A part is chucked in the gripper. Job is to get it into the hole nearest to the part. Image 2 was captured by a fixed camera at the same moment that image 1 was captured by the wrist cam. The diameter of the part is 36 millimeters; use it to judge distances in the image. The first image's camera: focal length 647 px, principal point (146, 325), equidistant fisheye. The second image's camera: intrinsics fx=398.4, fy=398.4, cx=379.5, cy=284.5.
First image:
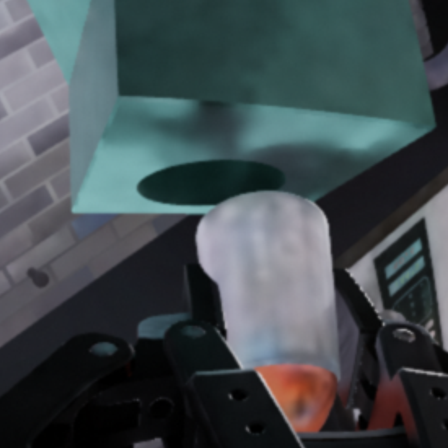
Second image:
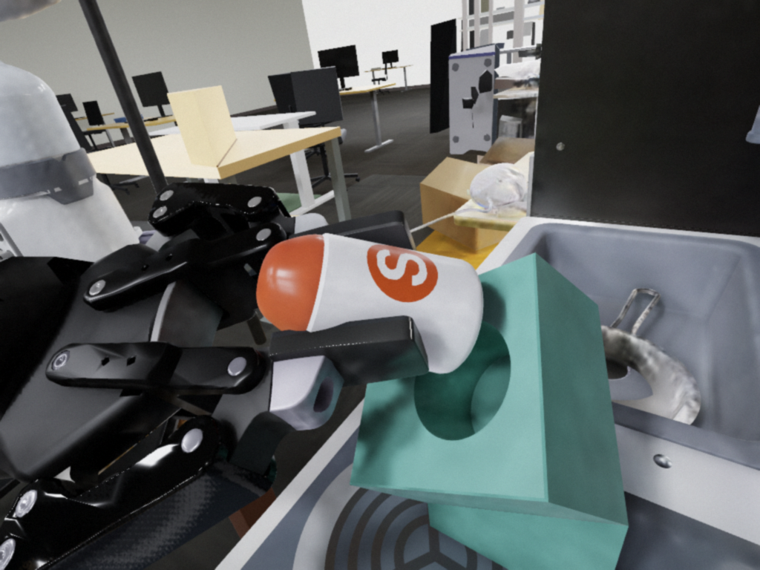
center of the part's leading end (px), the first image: (261, 226)
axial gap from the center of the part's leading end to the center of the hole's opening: 9.5 mm
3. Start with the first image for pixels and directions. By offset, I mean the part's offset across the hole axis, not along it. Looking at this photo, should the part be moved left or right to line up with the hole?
It should be moved left.
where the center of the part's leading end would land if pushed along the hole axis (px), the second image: (472, 328)
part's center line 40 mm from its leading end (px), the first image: (274, 364)
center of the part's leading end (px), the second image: (453, 316)
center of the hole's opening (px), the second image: (457, 376)
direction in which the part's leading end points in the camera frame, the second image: [0.93, 0.21, 0.30]
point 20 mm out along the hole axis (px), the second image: (412, 354)
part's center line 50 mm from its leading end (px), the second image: (295, 283)
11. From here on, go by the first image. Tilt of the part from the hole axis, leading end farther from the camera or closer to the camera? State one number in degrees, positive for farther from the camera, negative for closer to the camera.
20
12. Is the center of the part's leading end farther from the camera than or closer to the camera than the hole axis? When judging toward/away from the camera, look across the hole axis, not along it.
farther
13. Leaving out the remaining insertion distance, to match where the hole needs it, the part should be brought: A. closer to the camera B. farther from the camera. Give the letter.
A
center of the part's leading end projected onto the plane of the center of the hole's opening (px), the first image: (258, 193)
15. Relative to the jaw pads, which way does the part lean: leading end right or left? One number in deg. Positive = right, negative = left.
0
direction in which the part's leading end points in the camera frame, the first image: [0.00, -0.91, 0.42]
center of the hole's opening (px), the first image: (211, 185)
